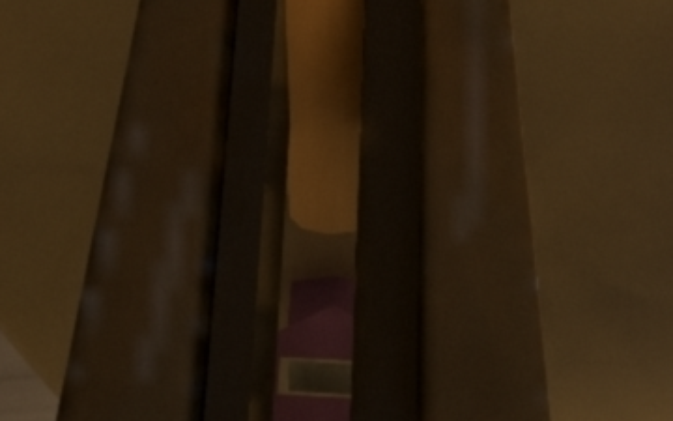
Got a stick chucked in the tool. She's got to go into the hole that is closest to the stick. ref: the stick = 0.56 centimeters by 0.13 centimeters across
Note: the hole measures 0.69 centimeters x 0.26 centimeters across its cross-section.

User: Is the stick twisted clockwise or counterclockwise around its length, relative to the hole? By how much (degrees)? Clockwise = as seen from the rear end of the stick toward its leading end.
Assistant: 0°

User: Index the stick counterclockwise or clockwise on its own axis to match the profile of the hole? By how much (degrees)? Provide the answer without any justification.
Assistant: 0°

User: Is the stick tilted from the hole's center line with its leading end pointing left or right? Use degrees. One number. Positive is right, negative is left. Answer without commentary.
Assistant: 1

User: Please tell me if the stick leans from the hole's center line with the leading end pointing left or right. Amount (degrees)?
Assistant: Right, 1°

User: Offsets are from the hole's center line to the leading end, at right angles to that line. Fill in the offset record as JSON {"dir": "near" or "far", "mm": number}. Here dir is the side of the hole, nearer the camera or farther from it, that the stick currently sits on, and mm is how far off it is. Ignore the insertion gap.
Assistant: {"dir": "far", "mm": 3.0}

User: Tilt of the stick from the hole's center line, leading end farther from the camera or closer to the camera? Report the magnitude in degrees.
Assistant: Farther, 5°
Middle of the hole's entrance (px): [329, 378]
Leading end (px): [328, 226]
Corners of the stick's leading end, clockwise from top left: [299, 216], [360, 219], [359, 235], [297, 232]
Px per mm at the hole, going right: 12.2
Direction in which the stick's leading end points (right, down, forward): [-0.01, 0.56, 0.83]
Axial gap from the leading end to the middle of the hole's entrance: 20.0 mm
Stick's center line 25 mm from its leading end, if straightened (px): [337, 30]
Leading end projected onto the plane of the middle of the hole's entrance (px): [323, 343]
